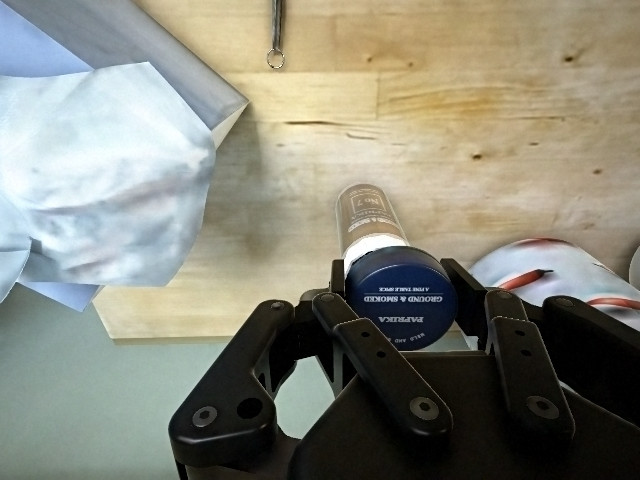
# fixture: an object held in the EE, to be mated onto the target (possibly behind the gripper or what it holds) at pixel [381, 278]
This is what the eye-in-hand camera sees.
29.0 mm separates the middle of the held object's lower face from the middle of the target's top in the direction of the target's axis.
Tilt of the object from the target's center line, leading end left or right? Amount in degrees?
1° right
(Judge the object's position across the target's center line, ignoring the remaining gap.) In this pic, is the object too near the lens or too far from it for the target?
Too near
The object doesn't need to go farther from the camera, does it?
Yes, it does.
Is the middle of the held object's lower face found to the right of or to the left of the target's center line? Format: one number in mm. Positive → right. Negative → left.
4.6
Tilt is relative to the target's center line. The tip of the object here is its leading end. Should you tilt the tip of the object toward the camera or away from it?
toward
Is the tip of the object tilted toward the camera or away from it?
away
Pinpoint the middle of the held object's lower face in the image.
(395,292)
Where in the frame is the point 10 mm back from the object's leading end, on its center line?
(398,304)
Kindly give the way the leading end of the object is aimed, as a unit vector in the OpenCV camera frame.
[0.03, -0.42, 0.91]
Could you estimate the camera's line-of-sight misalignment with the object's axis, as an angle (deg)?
36
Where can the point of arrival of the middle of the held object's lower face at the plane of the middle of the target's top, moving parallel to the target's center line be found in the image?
(383,259)
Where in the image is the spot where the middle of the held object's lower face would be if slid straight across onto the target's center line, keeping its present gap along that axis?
(392,312)
